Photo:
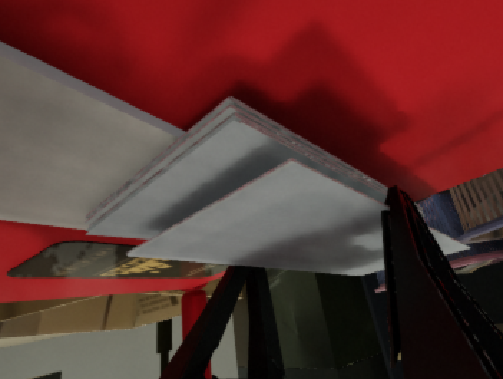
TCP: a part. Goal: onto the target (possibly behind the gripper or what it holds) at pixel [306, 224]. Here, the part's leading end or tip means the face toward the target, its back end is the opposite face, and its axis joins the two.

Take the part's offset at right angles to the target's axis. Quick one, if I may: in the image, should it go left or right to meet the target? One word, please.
left
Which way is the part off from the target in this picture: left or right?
right
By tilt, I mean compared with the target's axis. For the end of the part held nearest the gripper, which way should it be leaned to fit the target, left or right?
right
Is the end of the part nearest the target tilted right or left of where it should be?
right
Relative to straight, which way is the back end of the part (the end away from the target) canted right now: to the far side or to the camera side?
Camera side
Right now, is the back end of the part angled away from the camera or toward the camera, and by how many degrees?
Toward the camera, 2 degrees
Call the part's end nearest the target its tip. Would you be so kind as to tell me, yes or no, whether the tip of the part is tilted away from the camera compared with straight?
Yes
